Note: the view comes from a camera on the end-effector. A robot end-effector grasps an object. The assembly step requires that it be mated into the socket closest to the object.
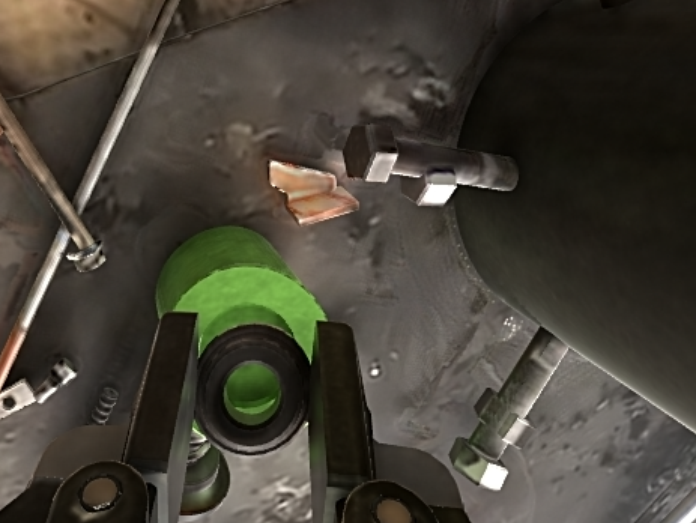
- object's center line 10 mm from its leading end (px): (252, 394)
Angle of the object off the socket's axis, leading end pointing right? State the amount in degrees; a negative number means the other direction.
0
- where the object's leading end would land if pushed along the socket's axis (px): (253, 355)
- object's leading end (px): (252, 384)
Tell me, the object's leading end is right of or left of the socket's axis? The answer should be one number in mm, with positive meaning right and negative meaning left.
1.7
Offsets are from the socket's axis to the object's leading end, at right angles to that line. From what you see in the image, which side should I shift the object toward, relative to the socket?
The left
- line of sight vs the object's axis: 10°
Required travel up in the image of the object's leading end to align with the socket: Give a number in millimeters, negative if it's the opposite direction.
0.0
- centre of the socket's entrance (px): (246, 355)
